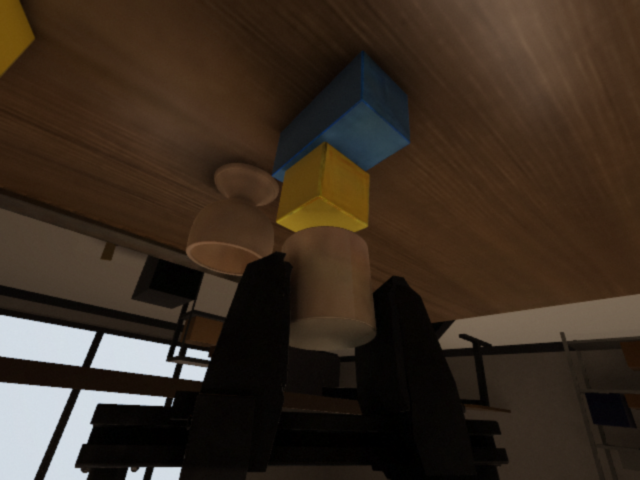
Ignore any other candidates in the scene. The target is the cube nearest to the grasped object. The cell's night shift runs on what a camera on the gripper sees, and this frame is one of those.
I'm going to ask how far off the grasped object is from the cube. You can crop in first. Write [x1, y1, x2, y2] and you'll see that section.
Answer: [150, 30, 500, 380]
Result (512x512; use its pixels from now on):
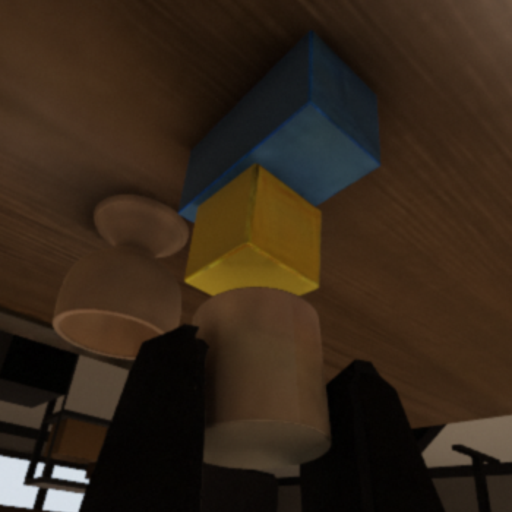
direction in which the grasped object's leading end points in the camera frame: [0.00, -0.82, 0.58]
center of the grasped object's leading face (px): (255, 324)
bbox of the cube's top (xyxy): [181, 242, 322, 317]
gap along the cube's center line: 21.0 mm
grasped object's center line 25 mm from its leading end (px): (257, 425)
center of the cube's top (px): (250, 285)
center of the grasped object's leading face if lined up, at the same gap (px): (244, 350)
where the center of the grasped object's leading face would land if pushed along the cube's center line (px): (262, 252)
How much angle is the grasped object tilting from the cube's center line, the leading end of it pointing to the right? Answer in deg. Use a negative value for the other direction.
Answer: -5
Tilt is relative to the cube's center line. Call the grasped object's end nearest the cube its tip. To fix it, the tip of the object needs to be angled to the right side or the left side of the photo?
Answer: It needs to be angled to the right side.
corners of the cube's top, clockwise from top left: (181, 281), (246, 242), (322, 288), (253, 317)
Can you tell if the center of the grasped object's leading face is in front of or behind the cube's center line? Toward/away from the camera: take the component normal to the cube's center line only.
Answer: in front
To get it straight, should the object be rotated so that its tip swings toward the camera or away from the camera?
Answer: Toward the camera
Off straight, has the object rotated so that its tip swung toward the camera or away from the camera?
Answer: Away from the camera
